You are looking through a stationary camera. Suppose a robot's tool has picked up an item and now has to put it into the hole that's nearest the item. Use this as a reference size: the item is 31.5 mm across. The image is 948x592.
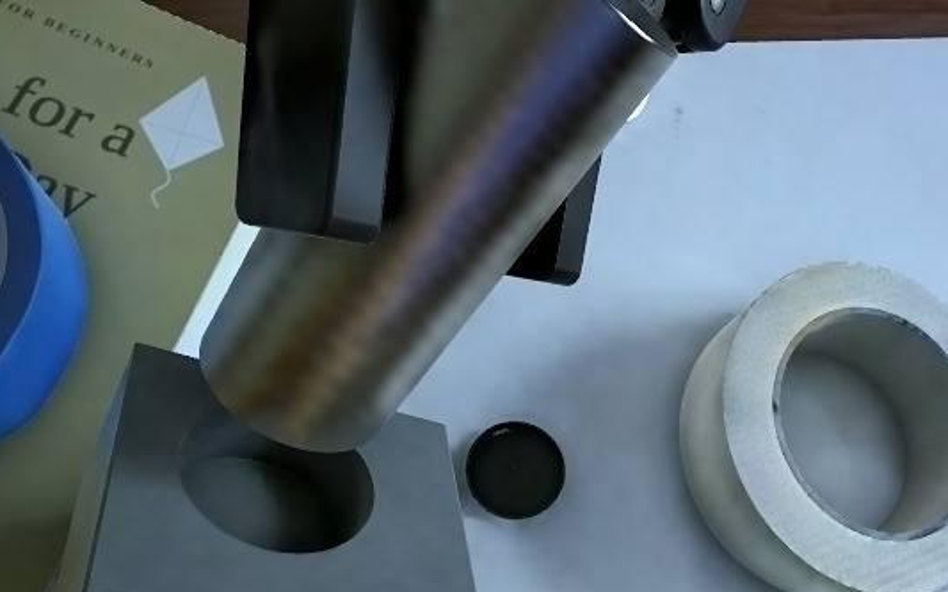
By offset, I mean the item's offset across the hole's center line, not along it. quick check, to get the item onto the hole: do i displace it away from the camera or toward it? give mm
toward the camera, 5 mm
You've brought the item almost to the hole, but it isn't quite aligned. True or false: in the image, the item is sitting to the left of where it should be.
True
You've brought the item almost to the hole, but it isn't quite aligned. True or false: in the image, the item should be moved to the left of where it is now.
False
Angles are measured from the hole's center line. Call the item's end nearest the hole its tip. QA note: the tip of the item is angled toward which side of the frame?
Left
